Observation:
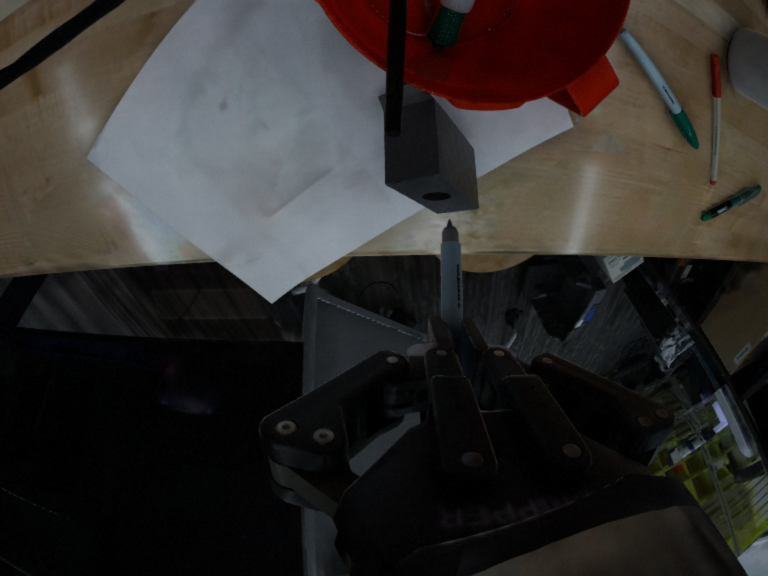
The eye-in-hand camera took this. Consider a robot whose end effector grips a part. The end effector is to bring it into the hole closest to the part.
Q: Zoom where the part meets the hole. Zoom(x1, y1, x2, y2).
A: zoom(390, 170, 530, 310)
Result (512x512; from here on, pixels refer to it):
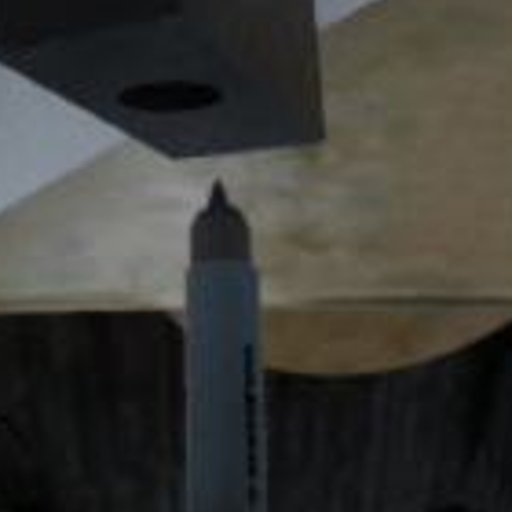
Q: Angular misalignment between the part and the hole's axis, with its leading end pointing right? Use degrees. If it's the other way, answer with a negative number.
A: 0
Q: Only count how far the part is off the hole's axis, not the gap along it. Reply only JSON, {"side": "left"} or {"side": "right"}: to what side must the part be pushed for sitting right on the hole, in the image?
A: {"side": "left"}
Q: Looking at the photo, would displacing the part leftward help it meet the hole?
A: Yes
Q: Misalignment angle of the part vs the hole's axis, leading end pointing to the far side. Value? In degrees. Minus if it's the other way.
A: 15
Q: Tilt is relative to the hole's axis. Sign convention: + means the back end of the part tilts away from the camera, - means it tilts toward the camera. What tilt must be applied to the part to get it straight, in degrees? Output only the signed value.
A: +15
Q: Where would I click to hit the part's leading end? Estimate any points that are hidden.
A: [217, 181]
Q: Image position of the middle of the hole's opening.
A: [169, 97]
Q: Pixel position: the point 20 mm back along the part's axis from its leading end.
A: [222, 309]
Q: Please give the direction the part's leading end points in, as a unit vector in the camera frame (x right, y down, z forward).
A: [0.04, -0.96, 0.29]
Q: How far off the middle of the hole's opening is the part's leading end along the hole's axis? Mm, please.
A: 14 mm
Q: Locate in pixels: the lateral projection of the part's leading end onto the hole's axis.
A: [174, 186]
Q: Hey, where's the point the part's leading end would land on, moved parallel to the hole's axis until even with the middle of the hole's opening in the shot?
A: [213, 91]
